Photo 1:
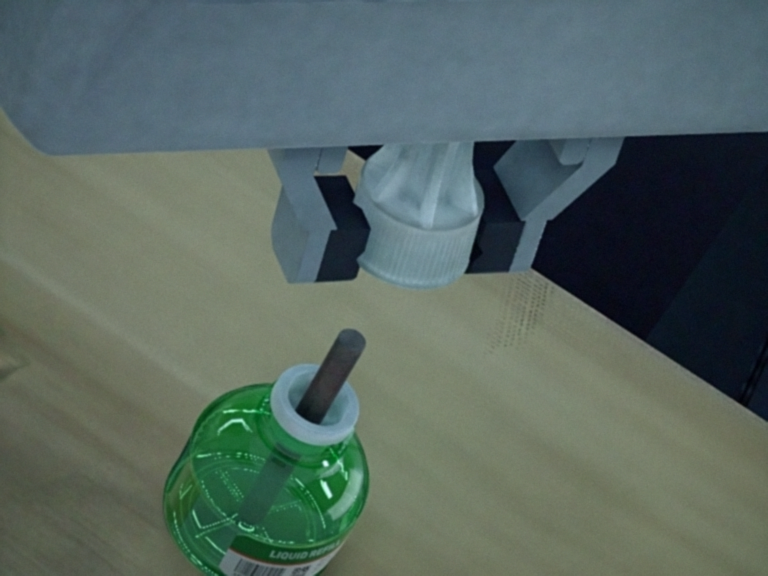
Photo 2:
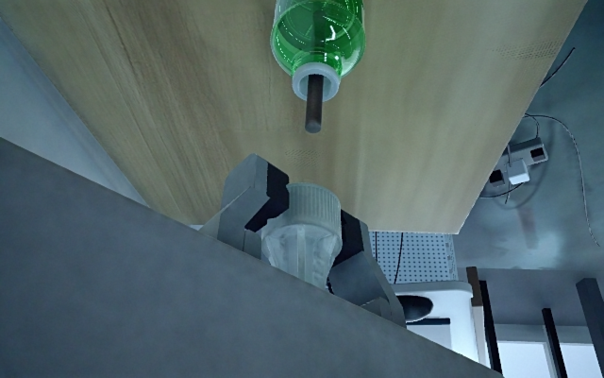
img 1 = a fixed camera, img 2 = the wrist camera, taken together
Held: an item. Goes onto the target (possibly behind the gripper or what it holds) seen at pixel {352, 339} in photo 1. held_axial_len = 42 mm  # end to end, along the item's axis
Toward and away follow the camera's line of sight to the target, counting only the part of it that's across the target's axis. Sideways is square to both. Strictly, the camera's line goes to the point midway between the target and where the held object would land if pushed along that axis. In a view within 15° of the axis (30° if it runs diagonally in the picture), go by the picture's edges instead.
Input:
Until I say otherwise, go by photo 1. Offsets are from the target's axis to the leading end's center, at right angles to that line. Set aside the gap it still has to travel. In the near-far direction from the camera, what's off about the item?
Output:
It's too near the camera.

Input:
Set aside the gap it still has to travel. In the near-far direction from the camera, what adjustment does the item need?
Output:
Move it farther from the camera.

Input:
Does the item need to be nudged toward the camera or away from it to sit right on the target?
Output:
Away from it

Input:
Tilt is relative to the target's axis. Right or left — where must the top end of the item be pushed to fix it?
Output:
It must be pushed to the right.

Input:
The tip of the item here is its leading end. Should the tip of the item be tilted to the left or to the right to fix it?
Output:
The tip should be tilted to the left.

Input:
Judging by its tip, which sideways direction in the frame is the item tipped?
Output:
Right

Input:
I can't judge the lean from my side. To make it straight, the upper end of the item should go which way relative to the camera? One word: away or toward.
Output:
toward

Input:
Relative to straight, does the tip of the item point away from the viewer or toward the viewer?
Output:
toward

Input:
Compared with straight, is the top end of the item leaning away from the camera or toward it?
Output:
Away
